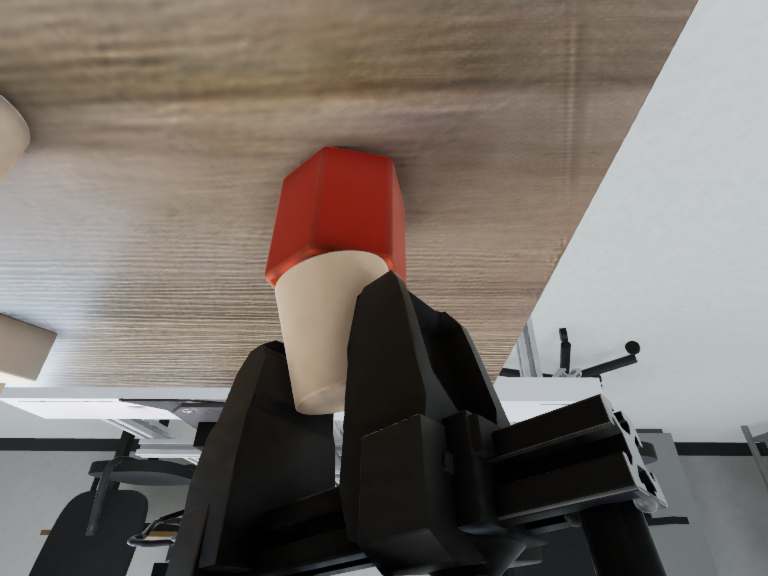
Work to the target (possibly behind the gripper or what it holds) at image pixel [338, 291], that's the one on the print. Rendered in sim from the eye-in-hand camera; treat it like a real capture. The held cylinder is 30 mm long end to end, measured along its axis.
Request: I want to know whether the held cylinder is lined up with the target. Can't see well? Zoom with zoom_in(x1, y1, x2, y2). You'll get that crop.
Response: zoom_in(210, 80, 520, 390)
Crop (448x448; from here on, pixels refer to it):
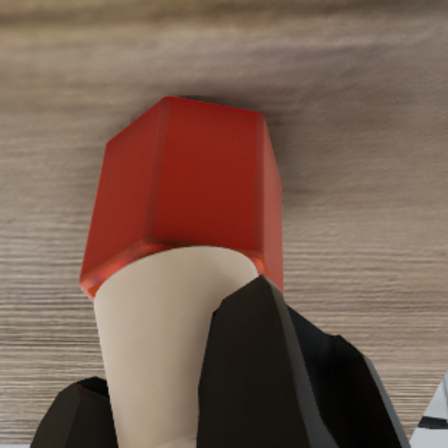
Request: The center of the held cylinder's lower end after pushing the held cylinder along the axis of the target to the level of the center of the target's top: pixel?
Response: (179, 259)
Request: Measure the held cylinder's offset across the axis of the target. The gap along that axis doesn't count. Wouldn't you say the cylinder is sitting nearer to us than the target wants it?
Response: Yes
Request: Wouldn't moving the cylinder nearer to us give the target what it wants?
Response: No
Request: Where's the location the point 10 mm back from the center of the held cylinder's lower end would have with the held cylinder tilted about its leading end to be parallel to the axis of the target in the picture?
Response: (172, 340)
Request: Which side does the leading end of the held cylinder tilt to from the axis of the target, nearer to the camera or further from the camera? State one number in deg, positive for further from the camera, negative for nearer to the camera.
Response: -4
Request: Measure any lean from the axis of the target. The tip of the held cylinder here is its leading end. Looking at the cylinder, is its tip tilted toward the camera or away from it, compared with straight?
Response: toward
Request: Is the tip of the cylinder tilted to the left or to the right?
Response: The tip is tilted to the left.
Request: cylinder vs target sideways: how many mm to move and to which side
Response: 2 mm, right
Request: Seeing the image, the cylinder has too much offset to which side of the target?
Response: The left
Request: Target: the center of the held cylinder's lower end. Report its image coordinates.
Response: (176, 290)
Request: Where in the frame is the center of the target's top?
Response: (185, 305)
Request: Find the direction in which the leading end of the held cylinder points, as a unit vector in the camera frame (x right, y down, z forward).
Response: [-0.26, -0.87, 0.42]
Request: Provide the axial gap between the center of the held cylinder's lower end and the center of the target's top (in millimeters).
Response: 7
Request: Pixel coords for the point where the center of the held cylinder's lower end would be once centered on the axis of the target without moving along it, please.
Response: (183, 333)
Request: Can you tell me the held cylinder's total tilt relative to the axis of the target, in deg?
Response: 17
